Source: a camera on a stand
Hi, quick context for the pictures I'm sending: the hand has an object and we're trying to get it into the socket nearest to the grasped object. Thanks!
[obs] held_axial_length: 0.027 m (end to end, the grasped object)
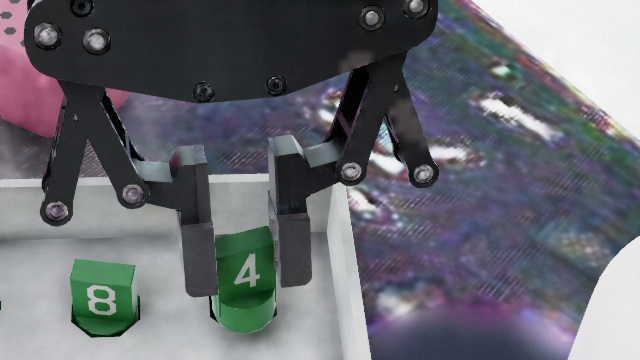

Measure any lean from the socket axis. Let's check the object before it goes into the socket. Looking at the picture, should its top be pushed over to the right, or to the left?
Right
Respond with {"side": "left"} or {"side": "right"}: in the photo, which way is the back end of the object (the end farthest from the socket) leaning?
{"side": "left"}
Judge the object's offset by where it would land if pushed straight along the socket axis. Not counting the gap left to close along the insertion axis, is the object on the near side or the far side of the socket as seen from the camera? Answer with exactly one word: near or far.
near
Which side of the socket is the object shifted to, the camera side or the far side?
The camera side, 5.2 mm.
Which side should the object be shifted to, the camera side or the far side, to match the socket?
The far side, 5.2 mm.
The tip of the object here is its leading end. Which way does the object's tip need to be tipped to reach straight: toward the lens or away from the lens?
Away from the lens, by 5°.
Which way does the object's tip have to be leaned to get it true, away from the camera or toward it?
Away
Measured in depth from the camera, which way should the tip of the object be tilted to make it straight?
Away from the camera
